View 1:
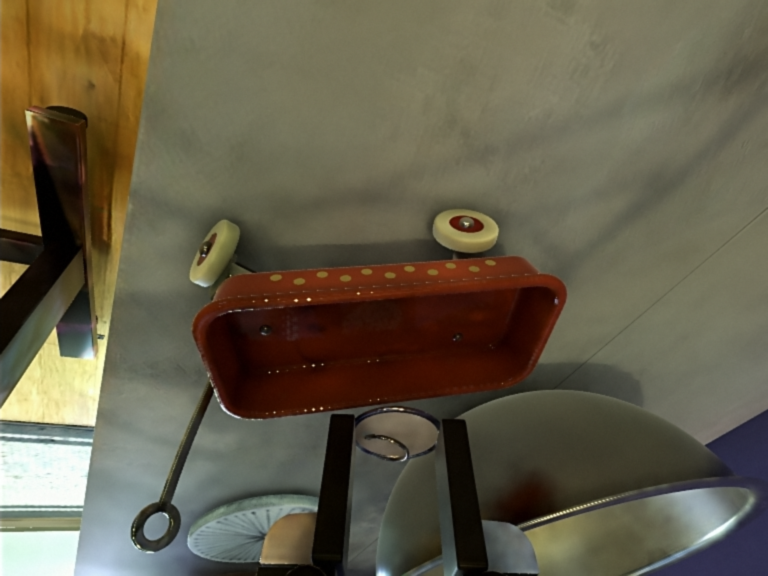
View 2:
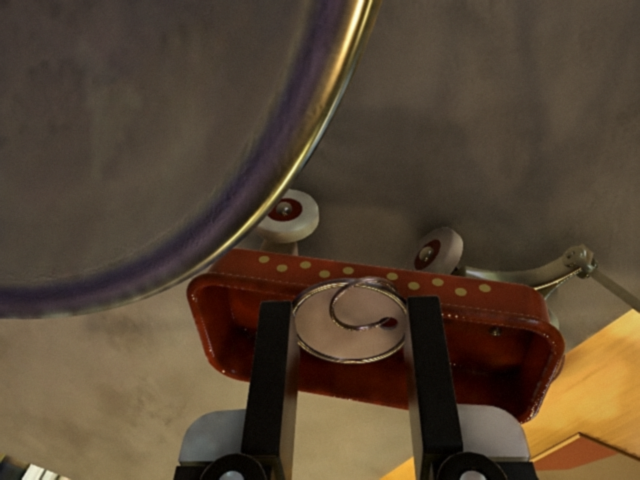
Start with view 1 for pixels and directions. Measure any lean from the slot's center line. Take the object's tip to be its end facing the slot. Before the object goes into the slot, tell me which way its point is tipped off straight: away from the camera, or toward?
Away
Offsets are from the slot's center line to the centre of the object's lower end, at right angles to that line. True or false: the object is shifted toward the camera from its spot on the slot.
False
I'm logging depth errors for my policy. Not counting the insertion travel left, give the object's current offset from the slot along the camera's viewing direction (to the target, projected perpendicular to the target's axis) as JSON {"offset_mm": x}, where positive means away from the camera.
{"offset_mm": 26.9}
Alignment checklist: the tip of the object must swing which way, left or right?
left
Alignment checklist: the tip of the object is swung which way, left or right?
right
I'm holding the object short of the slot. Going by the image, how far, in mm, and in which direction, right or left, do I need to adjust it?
4.3 mm, right
